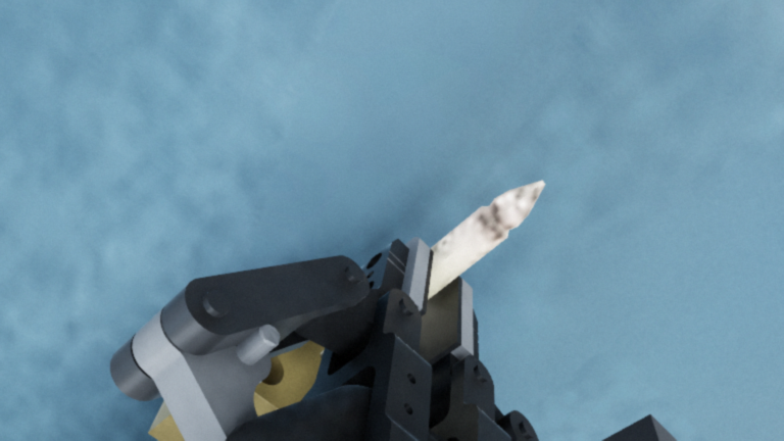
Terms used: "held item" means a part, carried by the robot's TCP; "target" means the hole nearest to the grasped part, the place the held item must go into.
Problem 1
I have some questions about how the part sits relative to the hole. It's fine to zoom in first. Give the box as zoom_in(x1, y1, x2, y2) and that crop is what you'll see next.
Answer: zoom_in(210, 321, 330, 441)
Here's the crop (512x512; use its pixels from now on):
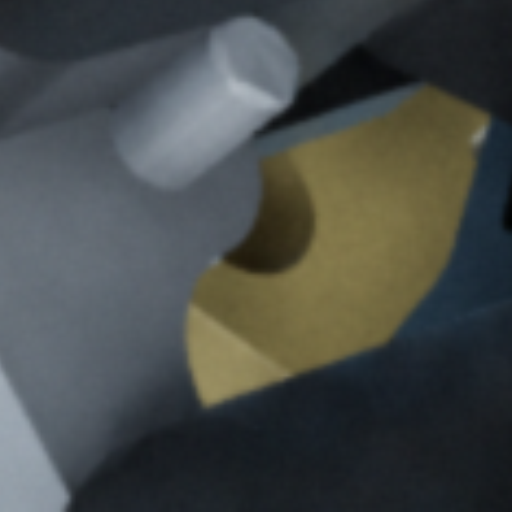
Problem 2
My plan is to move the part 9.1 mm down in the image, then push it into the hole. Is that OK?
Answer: No. That move goes the wrong way. Tilt the part's rear end 2° down in the image and 11° towards the camera, pivoting on its leading end. Shift the part 9.1 mm up in the image. Then guide it straight in.
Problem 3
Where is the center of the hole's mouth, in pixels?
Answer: (249, 202)
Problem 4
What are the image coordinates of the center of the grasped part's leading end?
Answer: (492, 158)
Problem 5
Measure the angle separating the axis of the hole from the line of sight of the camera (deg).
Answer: 43°
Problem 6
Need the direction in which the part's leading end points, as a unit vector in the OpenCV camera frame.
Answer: [-0.71, 0.61, 0.34]
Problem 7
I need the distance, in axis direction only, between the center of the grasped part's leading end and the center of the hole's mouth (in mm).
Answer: 25.9 mm
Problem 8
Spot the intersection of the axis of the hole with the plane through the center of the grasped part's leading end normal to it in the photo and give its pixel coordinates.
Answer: (426, 68)
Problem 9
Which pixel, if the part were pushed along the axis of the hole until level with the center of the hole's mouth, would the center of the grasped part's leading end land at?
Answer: (311, 287)
